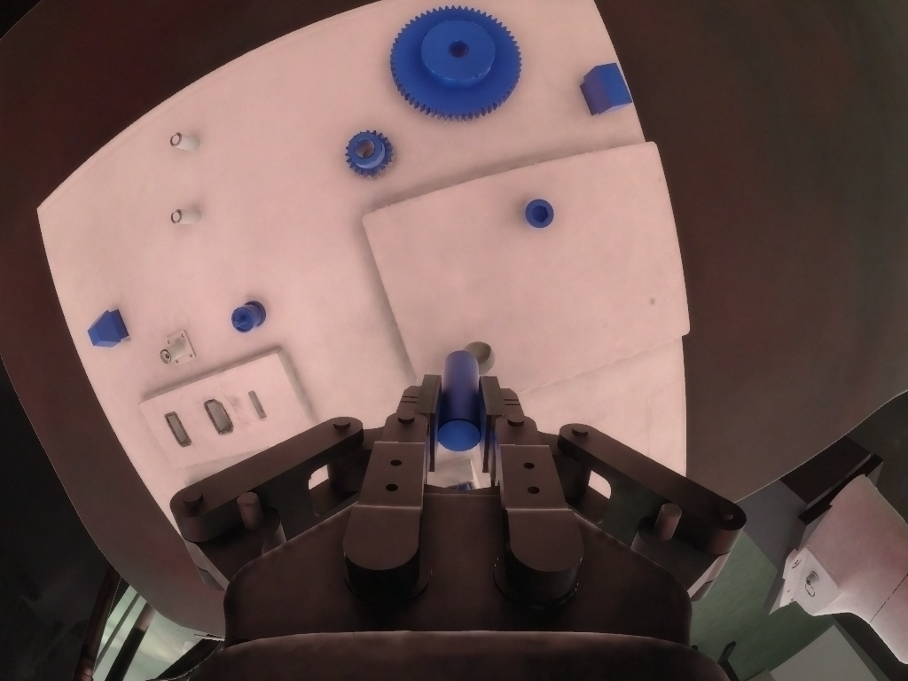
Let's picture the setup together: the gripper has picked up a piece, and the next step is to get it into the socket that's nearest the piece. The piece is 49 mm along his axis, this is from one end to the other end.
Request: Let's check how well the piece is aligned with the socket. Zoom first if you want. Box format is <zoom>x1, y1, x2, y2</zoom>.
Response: <zoom>390, 320, 520, 450</zoom>
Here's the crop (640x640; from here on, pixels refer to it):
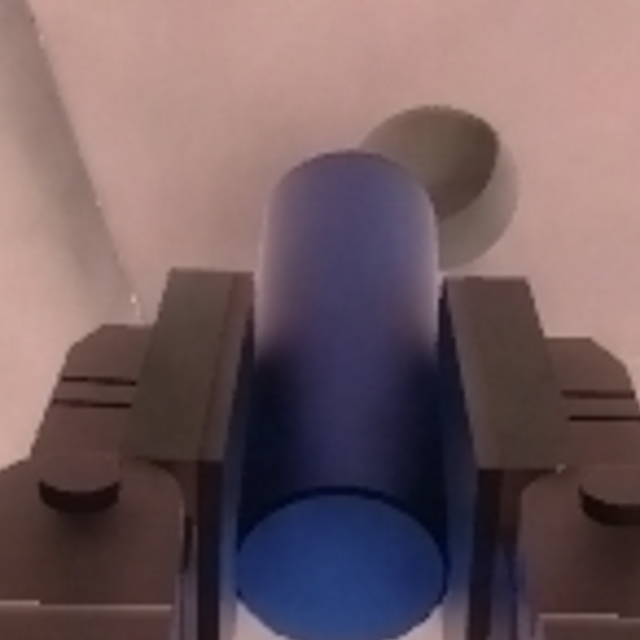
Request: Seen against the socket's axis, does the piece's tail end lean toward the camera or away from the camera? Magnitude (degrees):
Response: away, 9°
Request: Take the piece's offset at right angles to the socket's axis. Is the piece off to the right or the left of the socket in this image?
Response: The left
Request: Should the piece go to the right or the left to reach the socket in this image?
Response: The right
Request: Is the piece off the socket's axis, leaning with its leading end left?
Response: no
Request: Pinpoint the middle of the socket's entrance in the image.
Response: (431, 190)
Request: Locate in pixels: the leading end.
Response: (349, 223)
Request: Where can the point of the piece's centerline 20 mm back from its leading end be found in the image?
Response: (346, 345)
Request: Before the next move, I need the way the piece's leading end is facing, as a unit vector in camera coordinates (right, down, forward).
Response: [0.03, -0.46, 0.89]
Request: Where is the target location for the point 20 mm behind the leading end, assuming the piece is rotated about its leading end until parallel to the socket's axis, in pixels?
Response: (366, 305)
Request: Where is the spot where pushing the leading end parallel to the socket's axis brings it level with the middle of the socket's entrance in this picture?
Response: (342, 192)
